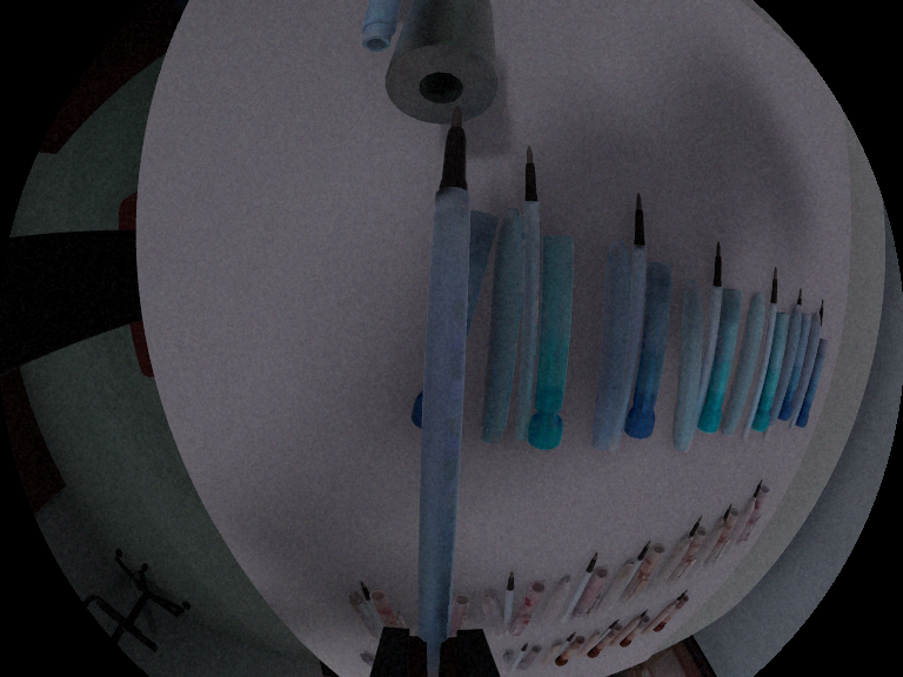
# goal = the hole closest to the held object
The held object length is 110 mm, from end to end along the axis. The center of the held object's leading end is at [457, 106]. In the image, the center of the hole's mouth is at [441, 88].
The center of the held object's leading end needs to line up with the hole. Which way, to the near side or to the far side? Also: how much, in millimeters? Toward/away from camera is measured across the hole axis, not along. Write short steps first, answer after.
Leading end at [457, 106], hole at [441, 88]
Gap along the axis ≈ 8.3 mm
Pushed straight in, it lands at [459, 82]
Its miss has a component of 7.8 px to the near side
Scale that way ≈ 3.53 px/mm
Offset = 7.8 / 3.53 = 2.2 mm
Final answer: Far side, 2.2 mm
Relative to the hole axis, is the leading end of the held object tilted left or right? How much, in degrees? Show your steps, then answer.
Leading end at [457, 106]
50 mm back along its center line: [443, 390]
If it were straight, that would be at [441, 390]
The difference has a component of 1.7 px right
At about 7.46 px/mm, that's 1.7 / 7.46 = 0.2 mm
Its tail end leans asin(0.2 / 50) = 0° that way
Final answer: 0°
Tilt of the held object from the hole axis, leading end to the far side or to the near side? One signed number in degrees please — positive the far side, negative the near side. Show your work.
If it were straight, the held object would be seen about 41° from end-on
It's seen about 42° from end-on
Its tail end leans 42 - 41 = 1° to the far side, so its leading end points to the near side
Final answer: -1
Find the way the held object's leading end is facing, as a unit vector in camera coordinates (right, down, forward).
[0.05, -0.99, 0.10]
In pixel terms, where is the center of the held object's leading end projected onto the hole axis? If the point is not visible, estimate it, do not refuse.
[438, 113]
